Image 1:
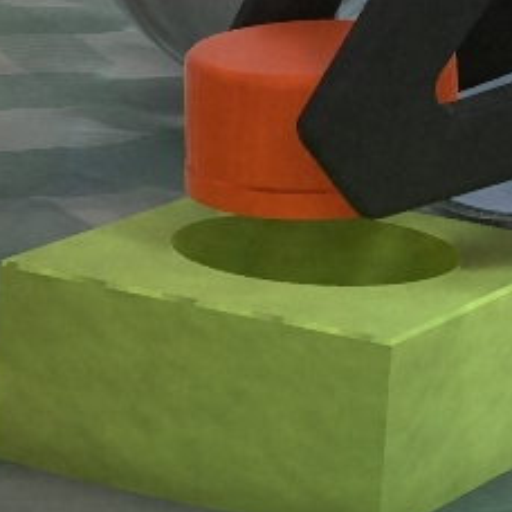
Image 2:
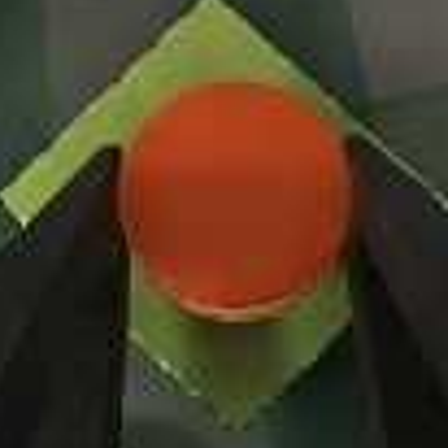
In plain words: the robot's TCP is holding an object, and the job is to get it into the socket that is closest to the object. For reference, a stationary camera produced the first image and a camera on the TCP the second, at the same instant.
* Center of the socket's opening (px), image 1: (316, 248)
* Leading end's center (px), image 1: (324, 182)
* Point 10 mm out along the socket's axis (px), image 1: (321, 166)
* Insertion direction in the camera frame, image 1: [-0.08, 0.97, 0.23]
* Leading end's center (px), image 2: (235, 213)
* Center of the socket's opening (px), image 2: (236, 215)
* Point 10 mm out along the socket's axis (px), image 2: (236, 209)
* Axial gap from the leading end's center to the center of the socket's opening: 8.1 mm
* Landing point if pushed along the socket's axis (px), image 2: (235, 217)
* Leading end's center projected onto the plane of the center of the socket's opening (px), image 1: (320, 248)
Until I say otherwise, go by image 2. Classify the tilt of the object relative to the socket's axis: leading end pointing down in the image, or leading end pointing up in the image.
Down
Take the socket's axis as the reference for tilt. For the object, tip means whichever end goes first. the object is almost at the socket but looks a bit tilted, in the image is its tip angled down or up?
its tip is angled down.
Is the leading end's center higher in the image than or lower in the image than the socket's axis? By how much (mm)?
Lower, 0.4 mm
